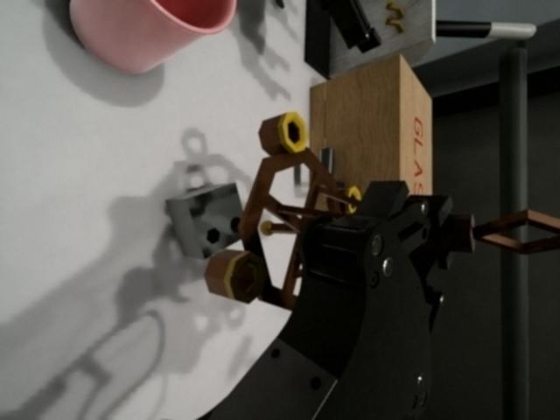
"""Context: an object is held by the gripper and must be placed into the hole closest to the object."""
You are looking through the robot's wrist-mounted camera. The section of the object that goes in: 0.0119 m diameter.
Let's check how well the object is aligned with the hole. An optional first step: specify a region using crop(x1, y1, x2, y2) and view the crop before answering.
crop(200, 160, 310, 270)
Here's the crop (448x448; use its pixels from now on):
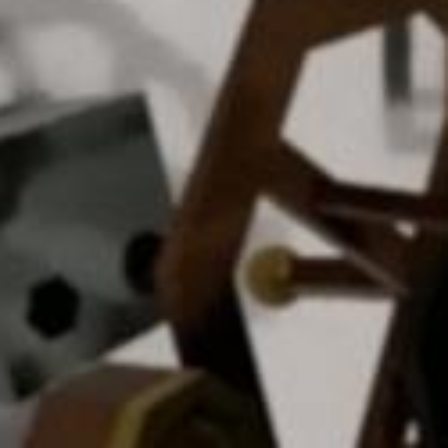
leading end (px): (253,276)
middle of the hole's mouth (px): (147,262)
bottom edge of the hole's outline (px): (145,295)
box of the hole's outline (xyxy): [121, 230, 172, 295]
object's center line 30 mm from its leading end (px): (380,279)
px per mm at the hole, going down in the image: 4.9
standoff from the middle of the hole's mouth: 26.9 mm
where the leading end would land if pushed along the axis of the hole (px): (159,270)
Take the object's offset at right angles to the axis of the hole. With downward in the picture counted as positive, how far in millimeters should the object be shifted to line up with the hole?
-1.5 mm
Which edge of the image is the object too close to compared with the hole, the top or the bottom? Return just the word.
bottom
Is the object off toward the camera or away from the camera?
away from the camera
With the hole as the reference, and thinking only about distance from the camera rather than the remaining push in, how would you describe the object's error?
Further from the camera than the target
